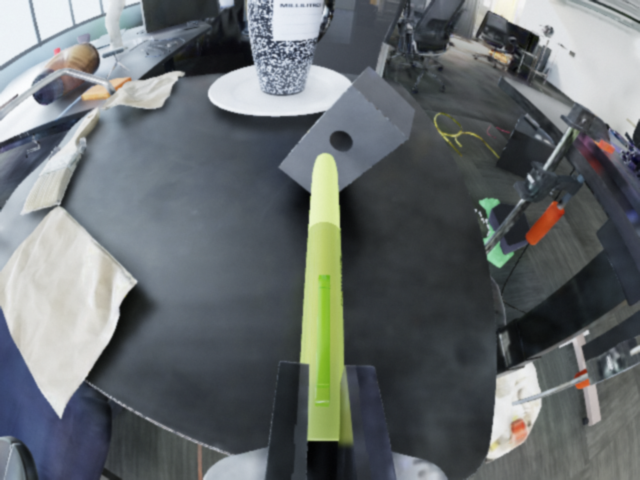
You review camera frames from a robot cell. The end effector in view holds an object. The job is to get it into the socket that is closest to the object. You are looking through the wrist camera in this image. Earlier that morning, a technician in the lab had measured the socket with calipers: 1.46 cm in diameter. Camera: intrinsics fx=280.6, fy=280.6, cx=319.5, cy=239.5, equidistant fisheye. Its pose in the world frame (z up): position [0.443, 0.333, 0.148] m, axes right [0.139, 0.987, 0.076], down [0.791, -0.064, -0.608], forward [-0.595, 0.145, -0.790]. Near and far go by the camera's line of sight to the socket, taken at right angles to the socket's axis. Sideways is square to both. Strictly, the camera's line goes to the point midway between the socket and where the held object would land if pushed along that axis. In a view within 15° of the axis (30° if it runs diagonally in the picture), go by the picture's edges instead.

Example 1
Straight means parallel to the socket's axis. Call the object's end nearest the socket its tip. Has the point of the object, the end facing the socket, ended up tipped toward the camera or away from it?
Away from it

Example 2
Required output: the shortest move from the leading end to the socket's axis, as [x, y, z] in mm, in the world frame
[0.3, 0.5, -4.3]

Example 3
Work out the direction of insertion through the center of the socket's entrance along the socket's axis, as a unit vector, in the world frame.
[-0.88, 0.47, 0.00]

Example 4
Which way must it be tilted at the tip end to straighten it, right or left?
right

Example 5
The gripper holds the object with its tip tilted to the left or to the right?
The tip is tilted to the left.

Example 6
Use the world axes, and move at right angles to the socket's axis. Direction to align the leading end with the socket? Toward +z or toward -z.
-z

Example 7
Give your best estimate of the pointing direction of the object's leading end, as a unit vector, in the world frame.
[-0.99, 0.16, -0.05]

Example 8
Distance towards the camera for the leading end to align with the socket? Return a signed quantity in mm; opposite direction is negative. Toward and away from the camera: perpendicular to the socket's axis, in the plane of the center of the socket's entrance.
-3.9
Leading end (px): (325, 159)
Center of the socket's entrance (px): (341, 141)
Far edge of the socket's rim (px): (335, 149)
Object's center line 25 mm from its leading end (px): (324, 189)
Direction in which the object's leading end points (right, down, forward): [0.02, -0.76, 0.65]
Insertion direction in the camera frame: [0.35, -0.73, 0.59]
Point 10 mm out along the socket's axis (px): (336, 149)
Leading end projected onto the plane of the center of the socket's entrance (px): (341, 135)
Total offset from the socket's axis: 4.4 mm
